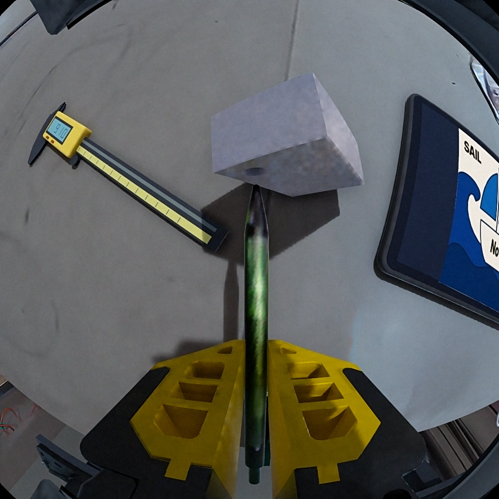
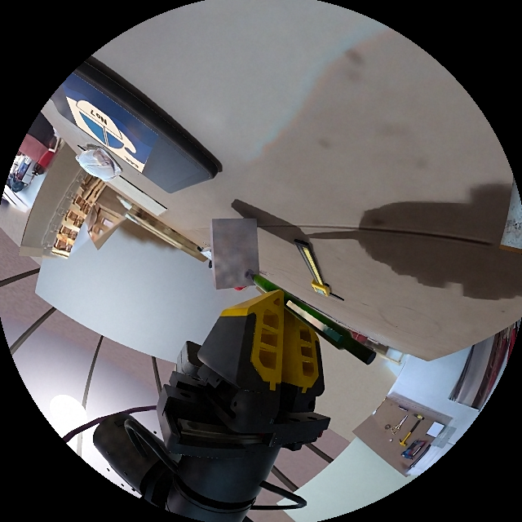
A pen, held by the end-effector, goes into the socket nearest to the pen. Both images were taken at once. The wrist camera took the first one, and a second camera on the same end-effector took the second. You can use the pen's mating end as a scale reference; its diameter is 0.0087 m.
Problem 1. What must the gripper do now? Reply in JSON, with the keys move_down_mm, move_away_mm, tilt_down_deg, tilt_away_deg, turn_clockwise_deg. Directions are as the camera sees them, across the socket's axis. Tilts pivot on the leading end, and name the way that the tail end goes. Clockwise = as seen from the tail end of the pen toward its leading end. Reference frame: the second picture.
{"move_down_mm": 0.3, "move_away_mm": 0.1, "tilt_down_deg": -7, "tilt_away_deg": -3, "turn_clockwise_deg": 0}
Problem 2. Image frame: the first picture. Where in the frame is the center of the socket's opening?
(254, 171)
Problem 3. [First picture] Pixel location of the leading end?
(256, 183)
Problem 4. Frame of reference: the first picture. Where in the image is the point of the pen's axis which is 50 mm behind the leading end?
(256, 307)
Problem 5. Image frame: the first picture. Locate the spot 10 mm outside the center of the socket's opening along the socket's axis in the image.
(256, 194)
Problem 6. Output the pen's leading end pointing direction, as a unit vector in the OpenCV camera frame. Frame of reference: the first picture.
[0.00, -0.99, 0.10]
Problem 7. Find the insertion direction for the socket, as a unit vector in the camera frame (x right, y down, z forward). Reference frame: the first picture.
[-0.08, -1.00, 0.00]
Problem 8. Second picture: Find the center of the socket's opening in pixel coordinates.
(249, 274)
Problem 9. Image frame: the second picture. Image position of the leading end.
(250, 274)
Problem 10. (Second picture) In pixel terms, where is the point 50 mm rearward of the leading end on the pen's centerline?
(270, 288)
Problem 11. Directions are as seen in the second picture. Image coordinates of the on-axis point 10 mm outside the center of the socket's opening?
(252, 275)
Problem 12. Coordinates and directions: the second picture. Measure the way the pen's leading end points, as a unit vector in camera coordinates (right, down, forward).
[-0.36, -0.16, 0.92]
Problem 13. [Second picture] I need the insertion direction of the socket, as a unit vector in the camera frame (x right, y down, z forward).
[-0.36, -0.03, 0.93]
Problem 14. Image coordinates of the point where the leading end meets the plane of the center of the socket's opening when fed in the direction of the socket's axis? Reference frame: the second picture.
(249, 273)
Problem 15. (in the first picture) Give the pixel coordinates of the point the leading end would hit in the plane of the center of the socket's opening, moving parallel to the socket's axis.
(255, 172)
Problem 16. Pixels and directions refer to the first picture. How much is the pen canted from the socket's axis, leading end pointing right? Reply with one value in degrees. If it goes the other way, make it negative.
4
